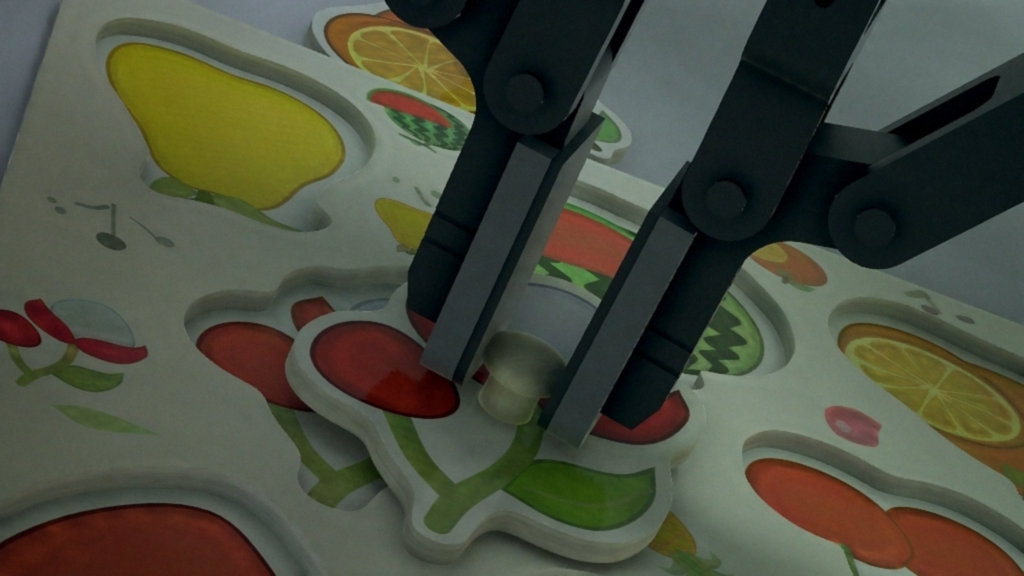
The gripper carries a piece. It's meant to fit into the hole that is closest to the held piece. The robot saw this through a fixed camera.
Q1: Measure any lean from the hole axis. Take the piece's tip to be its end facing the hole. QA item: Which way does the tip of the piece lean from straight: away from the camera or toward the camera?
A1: The tip leans 4° away from the camera.

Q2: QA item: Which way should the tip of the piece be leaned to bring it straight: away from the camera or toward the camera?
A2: The tip should be leaned 4° toward the camera.

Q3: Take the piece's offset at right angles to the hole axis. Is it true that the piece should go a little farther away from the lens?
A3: Yes

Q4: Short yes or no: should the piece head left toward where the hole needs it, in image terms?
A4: Yes

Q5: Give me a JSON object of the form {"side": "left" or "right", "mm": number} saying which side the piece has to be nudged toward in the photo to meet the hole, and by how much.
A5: {"side": "left", "mm": 14.9}
